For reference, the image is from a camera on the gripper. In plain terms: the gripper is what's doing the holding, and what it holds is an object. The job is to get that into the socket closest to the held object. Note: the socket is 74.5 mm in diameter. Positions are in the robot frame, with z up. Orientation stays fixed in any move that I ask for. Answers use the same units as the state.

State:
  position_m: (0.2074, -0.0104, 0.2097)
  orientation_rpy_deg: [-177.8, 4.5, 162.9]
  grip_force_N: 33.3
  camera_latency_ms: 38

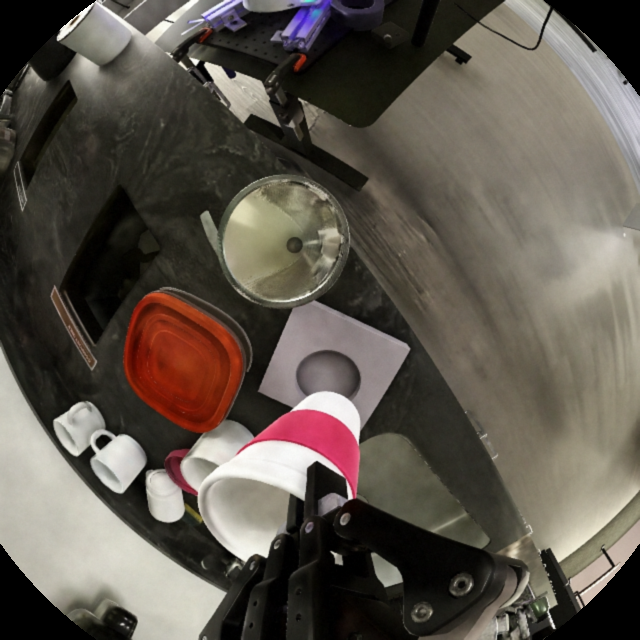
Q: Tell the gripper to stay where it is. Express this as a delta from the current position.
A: (0.0000, 0.0000, 0.0000)

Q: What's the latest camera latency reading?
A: 38 ms
